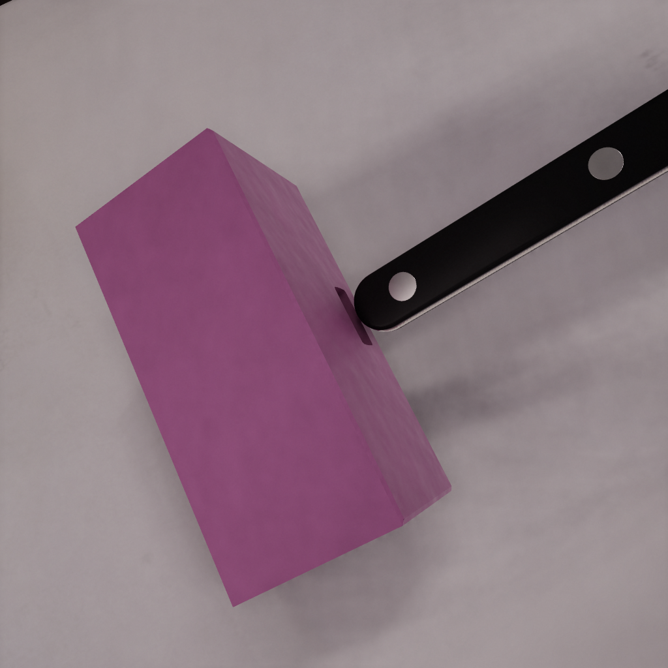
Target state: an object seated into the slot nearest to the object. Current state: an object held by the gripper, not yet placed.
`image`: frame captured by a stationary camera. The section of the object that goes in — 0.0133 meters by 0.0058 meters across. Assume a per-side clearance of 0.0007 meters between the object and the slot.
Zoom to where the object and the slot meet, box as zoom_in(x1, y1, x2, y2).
zoom_in(320, 200, 560, 440)
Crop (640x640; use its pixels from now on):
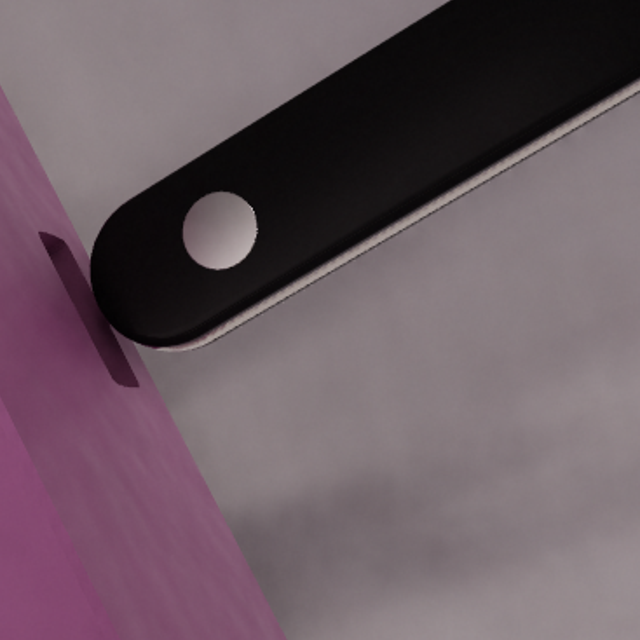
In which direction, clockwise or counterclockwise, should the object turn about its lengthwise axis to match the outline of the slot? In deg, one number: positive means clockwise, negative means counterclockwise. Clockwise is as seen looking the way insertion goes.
-2
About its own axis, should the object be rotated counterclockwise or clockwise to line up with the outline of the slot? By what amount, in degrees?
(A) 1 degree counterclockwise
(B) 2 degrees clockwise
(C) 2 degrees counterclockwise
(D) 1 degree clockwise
C
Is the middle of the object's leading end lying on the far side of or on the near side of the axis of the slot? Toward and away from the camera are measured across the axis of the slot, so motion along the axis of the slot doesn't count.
far side
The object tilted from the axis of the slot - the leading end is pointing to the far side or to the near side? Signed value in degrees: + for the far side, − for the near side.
3
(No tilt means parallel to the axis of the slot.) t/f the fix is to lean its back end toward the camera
false
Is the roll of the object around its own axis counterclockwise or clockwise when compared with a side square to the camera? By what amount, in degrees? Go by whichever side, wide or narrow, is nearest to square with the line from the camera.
16 degrees clockwise
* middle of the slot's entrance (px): (89, 309)
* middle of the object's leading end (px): (106, 310)
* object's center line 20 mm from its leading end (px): (310, 187)
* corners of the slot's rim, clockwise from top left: (34, 228), (65, 239), (142, 389), (114, 384)
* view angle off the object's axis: 73 degrees
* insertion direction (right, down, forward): [-0.82, 0.49, 0.28]
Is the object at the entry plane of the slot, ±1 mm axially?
yes
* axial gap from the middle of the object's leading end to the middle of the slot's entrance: 0.8 mm
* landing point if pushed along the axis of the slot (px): (97, 315)
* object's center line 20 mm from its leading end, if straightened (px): (312, 187)
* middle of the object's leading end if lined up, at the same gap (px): (97, 304)
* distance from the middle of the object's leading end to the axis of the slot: 1.8 mm
